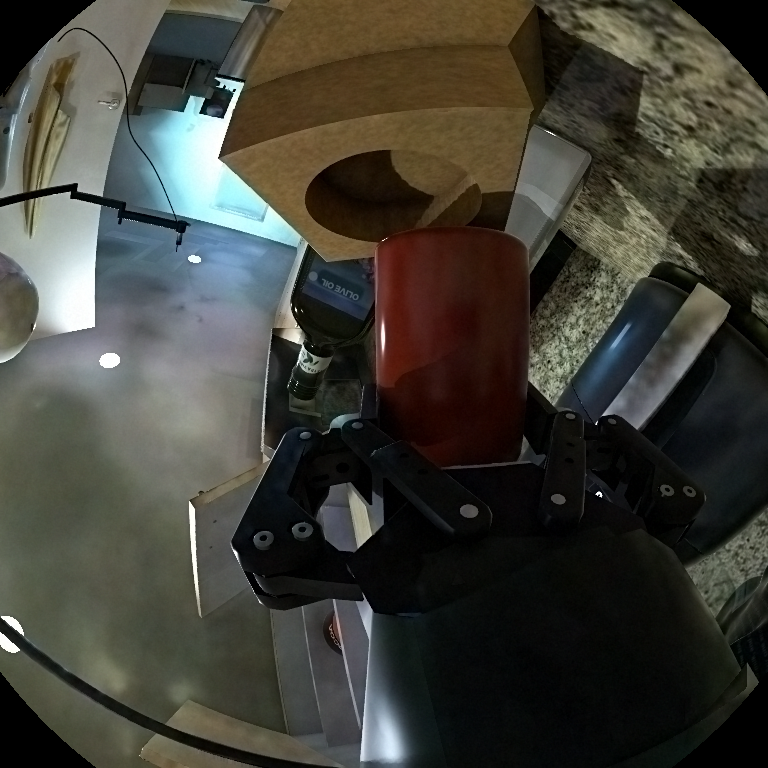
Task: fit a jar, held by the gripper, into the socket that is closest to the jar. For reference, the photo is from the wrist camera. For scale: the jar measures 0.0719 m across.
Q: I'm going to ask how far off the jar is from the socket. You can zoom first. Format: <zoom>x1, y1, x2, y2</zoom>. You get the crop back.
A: <zoom>130, 80, 600, 550</zoom>
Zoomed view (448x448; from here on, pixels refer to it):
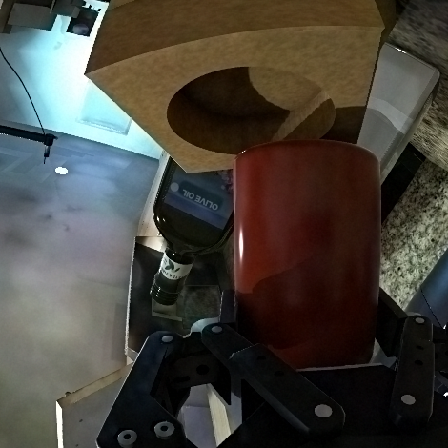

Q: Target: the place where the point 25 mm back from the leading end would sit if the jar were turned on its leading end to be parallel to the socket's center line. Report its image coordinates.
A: (308, 203)

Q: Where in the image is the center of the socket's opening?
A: (251, 120)

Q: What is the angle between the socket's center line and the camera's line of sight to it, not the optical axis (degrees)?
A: 58

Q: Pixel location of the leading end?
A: (306, 156)

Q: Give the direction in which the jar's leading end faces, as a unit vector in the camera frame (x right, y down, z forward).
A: [-0.02, -0.98, -0.19]

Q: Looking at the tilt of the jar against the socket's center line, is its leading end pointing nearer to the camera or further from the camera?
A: Nearer

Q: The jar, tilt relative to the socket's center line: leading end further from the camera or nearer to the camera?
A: Nearer

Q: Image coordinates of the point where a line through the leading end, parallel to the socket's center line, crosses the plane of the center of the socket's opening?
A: (305, 143)

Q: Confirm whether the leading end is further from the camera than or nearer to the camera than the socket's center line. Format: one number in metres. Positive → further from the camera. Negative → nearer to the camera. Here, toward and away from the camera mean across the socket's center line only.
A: 0.023

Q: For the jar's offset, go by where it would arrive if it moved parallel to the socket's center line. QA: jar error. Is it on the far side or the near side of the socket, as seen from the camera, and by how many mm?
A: Far side, 23 mm

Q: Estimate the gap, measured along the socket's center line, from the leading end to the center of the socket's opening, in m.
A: 0.007

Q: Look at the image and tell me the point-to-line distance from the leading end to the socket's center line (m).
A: 0.034

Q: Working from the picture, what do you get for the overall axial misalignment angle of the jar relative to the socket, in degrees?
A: 13
